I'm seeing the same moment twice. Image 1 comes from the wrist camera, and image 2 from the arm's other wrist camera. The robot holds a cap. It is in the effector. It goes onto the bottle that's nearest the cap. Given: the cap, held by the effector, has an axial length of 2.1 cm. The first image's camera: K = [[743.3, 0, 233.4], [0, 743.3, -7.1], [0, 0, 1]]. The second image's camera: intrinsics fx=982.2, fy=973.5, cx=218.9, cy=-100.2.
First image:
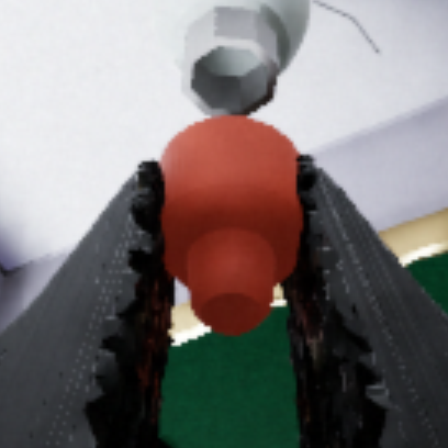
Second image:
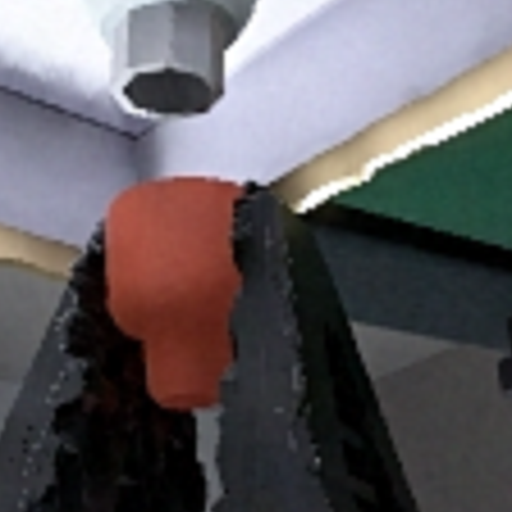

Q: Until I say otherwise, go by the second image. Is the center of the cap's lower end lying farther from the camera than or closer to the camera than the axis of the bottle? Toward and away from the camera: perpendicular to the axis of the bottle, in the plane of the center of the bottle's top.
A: farther
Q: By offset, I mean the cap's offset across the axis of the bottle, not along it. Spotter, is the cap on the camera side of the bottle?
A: No
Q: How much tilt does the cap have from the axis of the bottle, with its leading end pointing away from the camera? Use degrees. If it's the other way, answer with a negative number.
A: -1
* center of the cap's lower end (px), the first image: (230,173)
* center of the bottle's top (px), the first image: (229,80)
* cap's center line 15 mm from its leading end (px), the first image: (231,267)
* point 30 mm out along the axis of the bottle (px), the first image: (230,242)
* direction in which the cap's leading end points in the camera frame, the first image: [-0.01, -0.48, 0.87]
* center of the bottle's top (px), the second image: (168,92)
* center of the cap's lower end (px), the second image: (186,210)
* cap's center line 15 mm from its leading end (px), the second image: (188,341)
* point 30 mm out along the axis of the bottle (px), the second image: (165,342)
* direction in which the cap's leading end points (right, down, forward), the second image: [-0.04, -0.76, 0.65]
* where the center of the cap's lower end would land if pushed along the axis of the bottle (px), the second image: (186,111)
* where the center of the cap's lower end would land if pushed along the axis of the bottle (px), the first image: (229,109)
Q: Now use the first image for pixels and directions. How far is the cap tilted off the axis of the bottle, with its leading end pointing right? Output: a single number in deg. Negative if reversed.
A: 0
